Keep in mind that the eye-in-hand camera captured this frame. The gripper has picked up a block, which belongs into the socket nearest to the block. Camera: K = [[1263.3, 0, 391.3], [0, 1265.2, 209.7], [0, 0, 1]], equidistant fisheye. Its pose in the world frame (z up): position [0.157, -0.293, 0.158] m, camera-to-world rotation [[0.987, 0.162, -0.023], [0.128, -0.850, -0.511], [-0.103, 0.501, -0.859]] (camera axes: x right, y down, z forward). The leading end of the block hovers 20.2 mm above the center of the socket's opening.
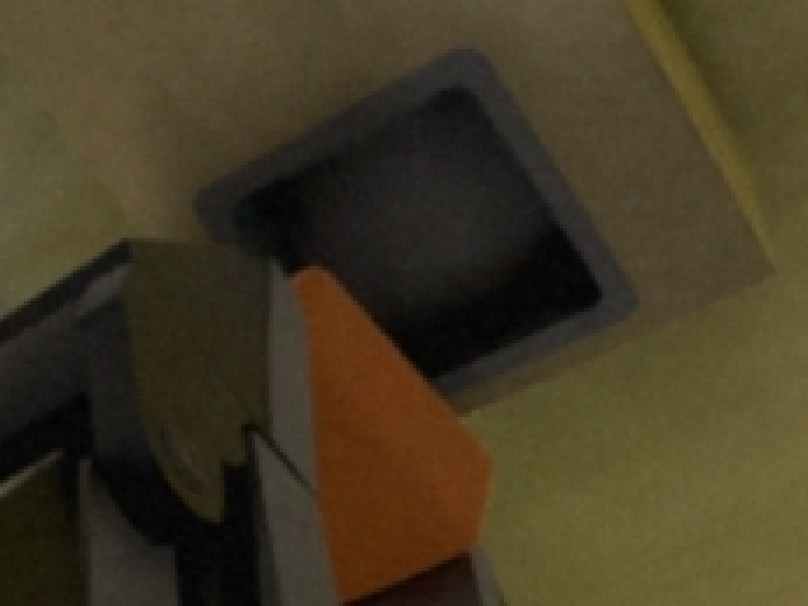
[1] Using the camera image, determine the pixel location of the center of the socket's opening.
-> [416, 255]

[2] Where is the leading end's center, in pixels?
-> [309, 420]

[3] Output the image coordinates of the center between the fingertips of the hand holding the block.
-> [277, 481]

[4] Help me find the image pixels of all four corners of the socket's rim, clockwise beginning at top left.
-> [221, 209], [463, 77], [609, 300], [376, 405]

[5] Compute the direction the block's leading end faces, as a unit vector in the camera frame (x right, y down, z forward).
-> [0.20, -0.47, 0.86]

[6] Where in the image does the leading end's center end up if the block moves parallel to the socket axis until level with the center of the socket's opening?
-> [334, 316]

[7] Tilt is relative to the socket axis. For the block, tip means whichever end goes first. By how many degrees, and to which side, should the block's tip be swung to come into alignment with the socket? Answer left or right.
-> 6 degrees, left

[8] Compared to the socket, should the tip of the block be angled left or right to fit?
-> Left.

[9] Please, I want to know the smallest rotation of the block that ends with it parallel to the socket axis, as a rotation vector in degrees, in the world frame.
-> [1, 6, 0]

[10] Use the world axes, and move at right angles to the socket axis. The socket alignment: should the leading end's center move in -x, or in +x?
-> +x

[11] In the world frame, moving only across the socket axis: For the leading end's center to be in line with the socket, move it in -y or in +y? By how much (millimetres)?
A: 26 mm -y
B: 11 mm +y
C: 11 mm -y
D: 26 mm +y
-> B

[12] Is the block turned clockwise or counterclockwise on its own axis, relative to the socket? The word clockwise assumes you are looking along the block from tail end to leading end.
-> counterclockwise

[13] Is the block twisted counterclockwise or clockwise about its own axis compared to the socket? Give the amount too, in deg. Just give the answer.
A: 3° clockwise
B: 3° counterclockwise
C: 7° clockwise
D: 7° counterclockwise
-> D

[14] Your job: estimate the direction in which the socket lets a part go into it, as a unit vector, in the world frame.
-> [0.00, 0.00, -1.00]

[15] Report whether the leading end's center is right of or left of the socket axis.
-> left

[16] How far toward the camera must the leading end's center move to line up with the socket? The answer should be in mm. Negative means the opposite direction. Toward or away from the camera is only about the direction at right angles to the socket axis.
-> 11

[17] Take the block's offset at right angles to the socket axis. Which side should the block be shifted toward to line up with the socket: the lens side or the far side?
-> the lens side
